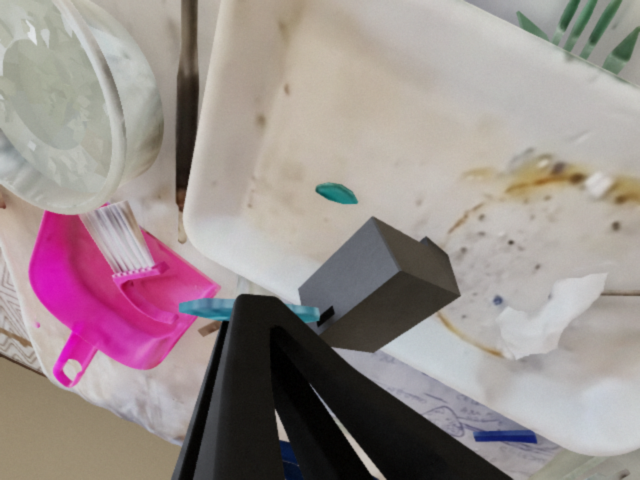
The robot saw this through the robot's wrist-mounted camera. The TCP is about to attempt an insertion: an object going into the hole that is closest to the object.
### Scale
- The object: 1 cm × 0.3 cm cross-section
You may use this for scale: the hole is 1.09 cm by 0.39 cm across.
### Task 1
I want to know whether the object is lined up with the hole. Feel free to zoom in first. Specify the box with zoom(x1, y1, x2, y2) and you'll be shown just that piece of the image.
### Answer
zoom(270, 270, 370, 370)
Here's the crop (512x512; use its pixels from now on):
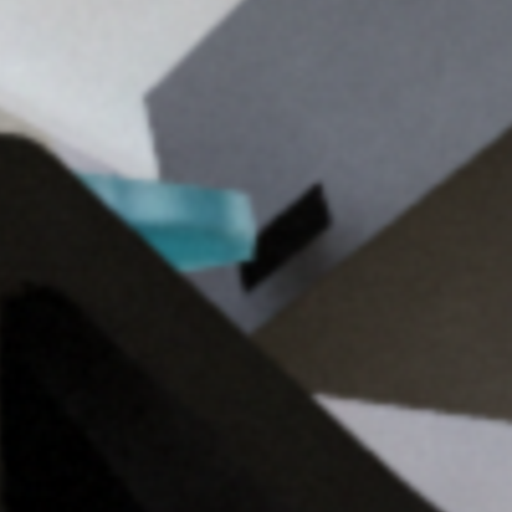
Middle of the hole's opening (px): [281, 238]
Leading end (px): [252, 237]
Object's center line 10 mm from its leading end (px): [145, 229]
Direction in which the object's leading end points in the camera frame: [0.77, 0.22, 0.60]
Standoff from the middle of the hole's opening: 3.0 mm
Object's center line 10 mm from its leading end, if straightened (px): [146, 214]
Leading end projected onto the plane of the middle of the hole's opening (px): [282, 243]
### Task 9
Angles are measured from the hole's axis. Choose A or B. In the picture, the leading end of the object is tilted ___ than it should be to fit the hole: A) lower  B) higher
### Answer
B
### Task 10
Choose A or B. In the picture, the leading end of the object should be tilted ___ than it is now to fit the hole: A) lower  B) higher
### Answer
A
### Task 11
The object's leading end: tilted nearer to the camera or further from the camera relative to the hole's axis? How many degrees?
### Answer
1 degree further
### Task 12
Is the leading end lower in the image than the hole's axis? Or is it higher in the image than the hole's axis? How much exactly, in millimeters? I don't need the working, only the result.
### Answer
0.4 mm lower
